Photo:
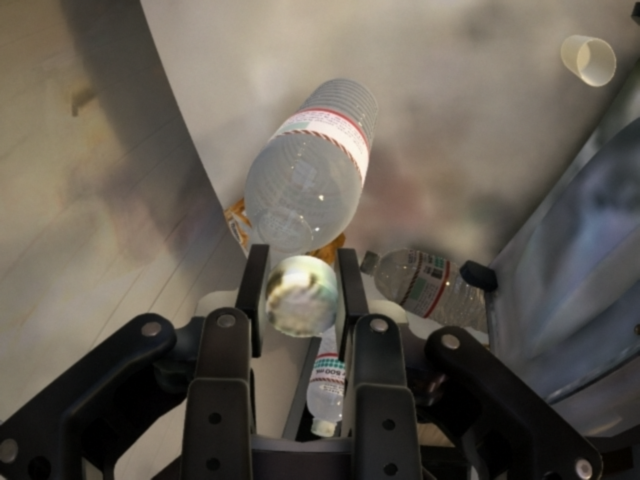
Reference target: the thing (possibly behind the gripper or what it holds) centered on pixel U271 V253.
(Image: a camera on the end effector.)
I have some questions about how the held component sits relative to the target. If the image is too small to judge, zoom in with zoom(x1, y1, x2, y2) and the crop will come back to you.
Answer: zoom(210, 160, 420, 370)
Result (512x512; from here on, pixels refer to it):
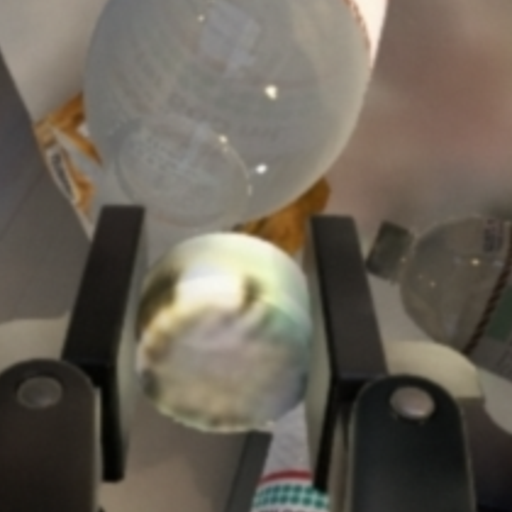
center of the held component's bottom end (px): (225, 311)
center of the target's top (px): (150, 227)
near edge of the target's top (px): (165, 183)
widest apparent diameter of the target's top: 133 px
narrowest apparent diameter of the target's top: 85 px
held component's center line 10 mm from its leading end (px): (224, 349)
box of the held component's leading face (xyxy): [137, 233, 313, 381]
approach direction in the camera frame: [0.23, -0.66, 0.71]
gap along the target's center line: 19.9 mm
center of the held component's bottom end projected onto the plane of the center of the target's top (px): (257, 222)

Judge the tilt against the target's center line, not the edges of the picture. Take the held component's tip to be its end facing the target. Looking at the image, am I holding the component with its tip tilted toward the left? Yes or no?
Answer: Yes

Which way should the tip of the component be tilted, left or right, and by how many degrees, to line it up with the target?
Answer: Right, 7 degrees

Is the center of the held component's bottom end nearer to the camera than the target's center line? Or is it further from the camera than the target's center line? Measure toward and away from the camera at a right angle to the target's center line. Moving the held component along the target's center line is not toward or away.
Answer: nearer

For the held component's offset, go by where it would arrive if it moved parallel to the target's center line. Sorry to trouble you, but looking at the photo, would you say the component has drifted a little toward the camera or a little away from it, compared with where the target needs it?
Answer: toward

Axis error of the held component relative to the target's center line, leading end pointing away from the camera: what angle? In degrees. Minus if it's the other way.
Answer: 23
